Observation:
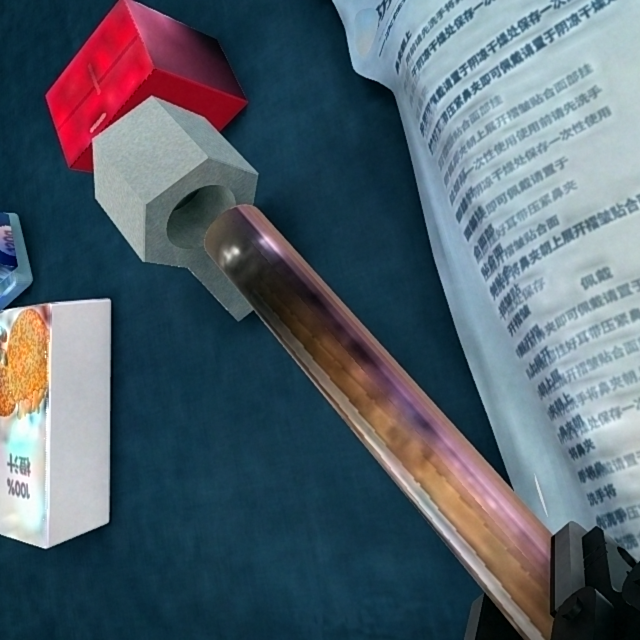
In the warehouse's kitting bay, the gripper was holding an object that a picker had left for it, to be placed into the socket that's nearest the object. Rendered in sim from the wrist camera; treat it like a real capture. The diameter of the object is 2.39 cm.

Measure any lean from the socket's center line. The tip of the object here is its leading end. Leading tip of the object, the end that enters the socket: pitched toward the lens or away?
Toward the lens
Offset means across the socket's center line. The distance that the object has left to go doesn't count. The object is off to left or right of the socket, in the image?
Right
